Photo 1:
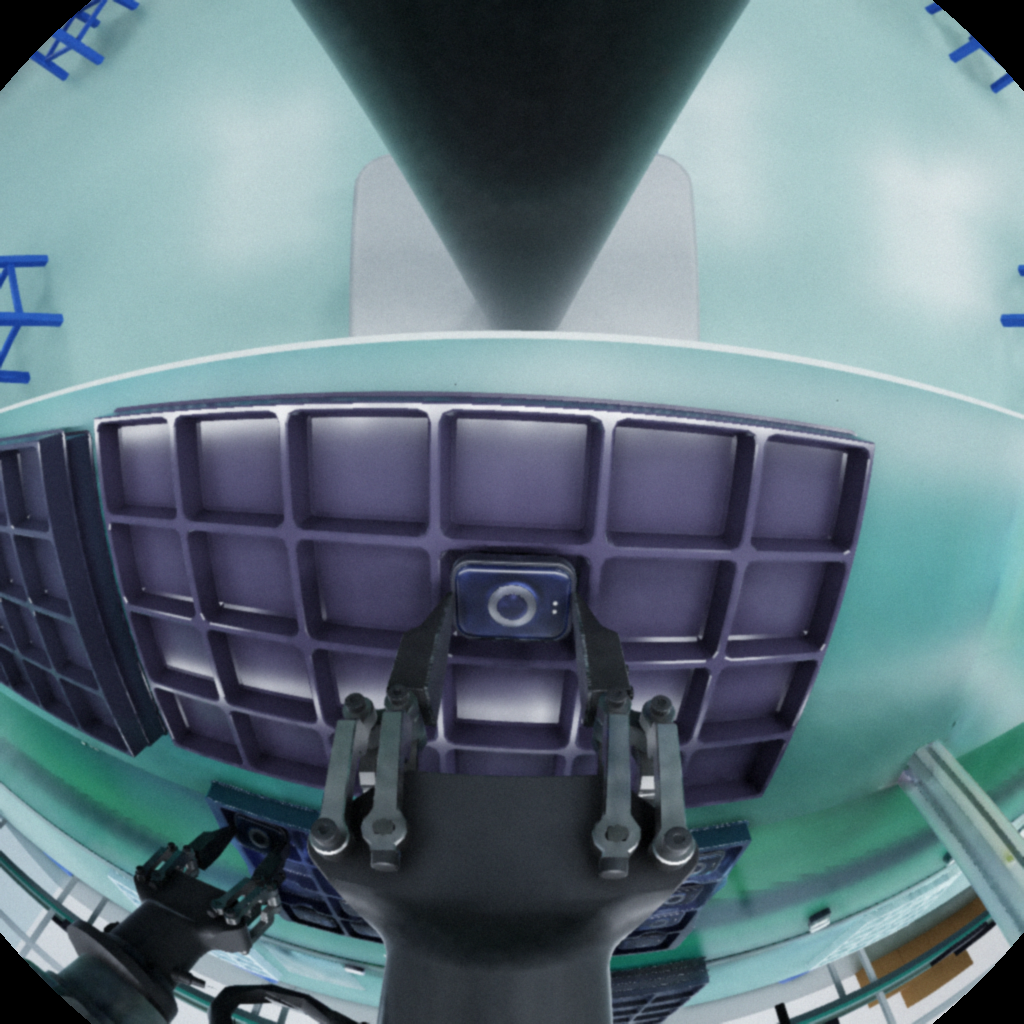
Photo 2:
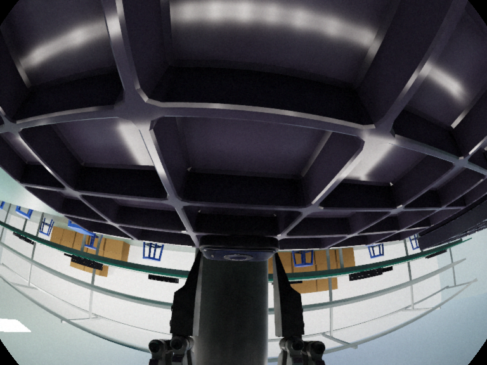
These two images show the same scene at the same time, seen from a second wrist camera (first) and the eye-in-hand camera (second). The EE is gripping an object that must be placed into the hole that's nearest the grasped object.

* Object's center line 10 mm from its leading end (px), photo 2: (238, 257)
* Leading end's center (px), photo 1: (513, 594)
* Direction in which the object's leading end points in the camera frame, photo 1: [0.03, -0.32, 0.95]
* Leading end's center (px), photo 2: (238, 243)
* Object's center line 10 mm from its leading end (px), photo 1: (512, 606)
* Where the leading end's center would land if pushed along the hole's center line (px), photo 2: (238, 230)
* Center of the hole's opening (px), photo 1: (513, 609)

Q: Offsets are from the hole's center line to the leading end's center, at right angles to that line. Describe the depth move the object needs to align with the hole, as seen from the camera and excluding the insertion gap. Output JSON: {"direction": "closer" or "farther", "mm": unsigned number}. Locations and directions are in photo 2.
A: {"direction": "closer", "mm": 12}
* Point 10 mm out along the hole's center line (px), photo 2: (239, 240)
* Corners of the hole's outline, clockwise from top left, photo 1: (438, 548), (593, 555), (580, 663), (440, 656)
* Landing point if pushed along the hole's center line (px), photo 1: (513, 585)

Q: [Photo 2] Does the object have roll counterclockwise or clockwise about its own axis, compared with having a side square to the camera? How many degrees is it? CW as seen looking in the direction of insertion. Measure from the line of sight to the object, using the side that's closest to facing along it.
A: Clockwise, 4°

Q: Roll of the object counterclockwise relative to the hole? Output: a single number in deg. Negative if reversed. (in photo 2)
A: 1
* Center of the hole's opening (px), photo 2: (239, 225)

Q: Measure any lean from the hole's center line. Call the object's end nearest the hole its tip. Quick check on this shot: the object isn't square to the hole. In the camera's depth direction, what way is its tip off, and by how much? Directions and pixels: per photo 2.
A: Away from the camera, 3°

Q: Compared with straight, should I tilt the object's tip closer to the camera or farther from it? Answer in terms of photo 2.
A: Closer to the camera.

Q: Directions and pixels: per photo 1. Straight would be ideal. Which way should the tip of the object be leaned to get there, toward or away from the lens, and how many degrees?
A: Away from the lens, 4°

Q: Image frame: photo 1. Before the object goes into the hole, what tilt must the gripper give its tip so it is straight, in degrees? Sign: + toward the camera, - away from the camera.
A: -4°
